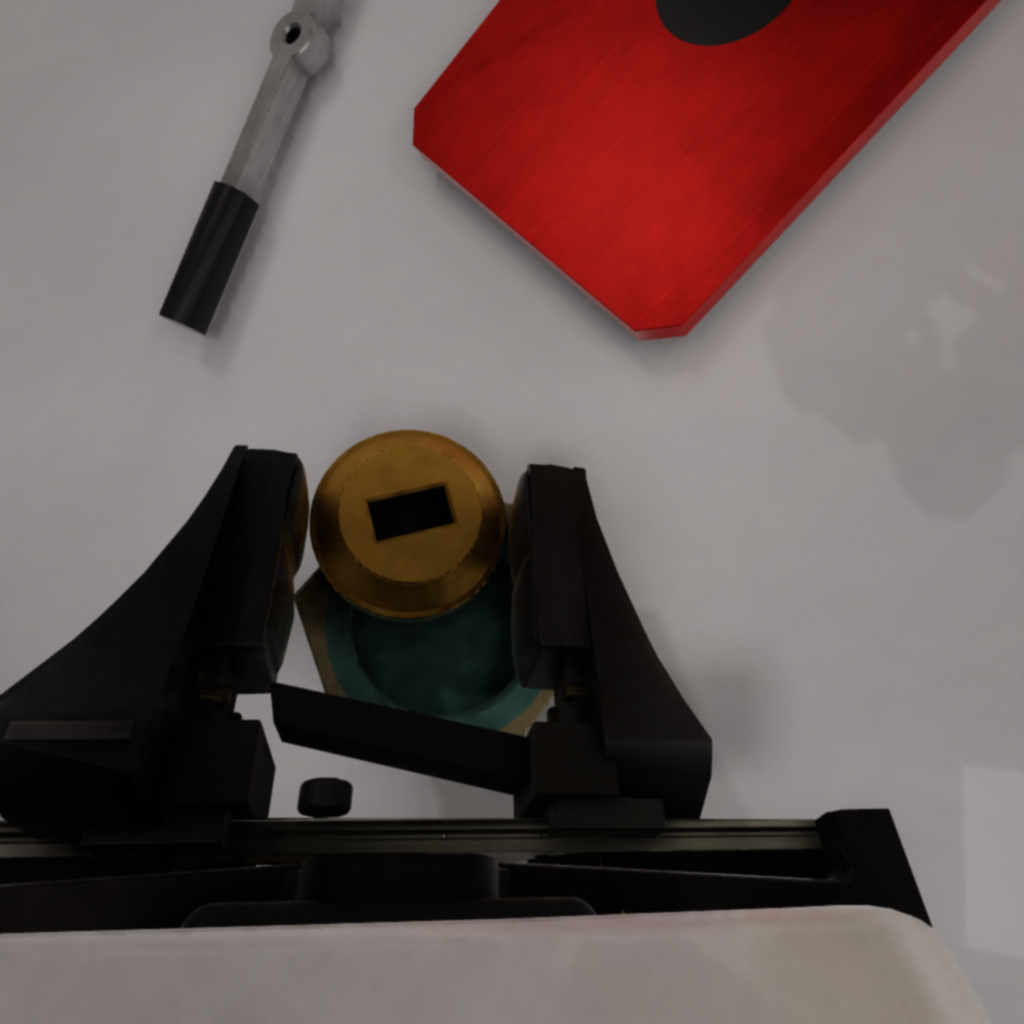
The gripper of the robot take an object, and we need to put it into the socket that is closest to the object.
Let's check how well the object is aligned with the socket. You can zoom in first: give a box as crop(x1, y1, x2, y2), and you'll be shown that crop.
crop(110, 280, 670, 840)
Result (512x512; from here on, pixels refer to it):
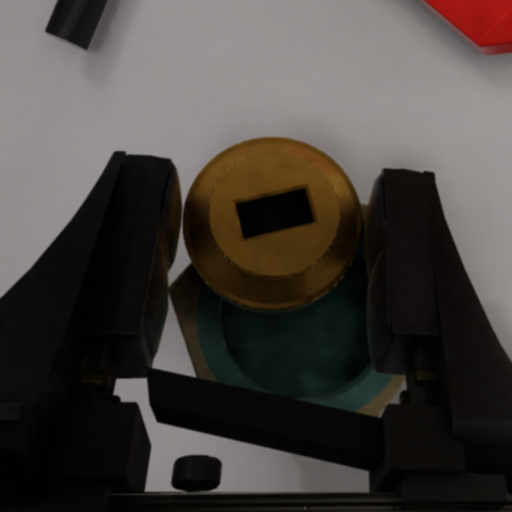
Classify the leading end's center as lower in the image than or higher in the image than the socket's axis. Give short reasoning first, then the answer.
Leading end at (273, 228), socket at (307, 312)
Gap along the axis ≈ 2.2 mm
Pushed straight in, it lands at (273, 229)
Its miss has a component of 81.8 px toward the top of the picture
Scale that way ≈ 3.89 px/mm
Offset = 81.8 / 3.89 = 21.0 mm
Answer: Higher
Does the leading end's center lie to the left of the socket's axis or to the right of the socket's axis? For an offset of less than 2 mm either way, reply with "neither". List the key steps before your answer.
Leading end at (273, 228), socket at (307, 312)
Gap along the axis ≈ 2.2 mm
Pushed straight in, it lands at (273, 229)
Its miss has a component of 35.9 px to the left
Scale that way ≈ 3.91 px/mm
Offset = 35.9 / 3.91 = 9.2 mm
Answer: Left
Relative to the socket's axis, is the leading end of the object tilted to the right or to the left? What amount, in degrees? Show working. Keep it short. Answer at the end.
Leading end at (273, 228)
10 mm back along its center line: (274, 219)
If it were straight, that would be at (274, 222)
The difference has a component of 0.2 px to the left
At about 4.22 px/mm, that's 0.2 / 4.22 = 0.0 mm
Its rear end leans asin(0.0 / 10) = 0° that way
Answer: 0°
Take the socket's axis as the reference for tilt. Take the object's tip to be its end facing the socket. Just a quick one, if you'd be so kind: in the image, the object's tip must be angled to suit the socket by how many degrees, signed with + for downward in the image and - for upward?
-4°
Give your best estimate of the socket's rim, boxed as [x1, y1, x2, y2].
[219, 226, 392, 402]
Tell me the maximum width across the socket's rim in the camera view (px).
177
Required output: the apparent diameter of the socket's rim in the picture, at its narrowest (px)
173
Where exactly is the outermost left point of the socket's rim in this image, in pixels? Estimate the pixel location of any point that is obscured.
(218, 311)
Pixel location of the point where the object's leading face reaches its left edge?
(186, 226)
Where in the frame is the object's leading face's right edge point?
(357, 230)
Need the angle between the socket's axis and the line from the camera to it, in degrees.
4
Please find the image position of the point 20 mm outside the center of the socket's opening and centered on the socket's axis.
(314, 310)
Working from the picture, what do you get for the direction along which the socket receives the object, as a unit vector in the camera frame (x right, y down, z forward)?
[-0.17, 0.17, 0.97]
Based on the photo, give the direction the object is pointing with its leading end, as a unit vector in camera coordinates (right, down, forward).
[-0.16, 0.25, 0.96]
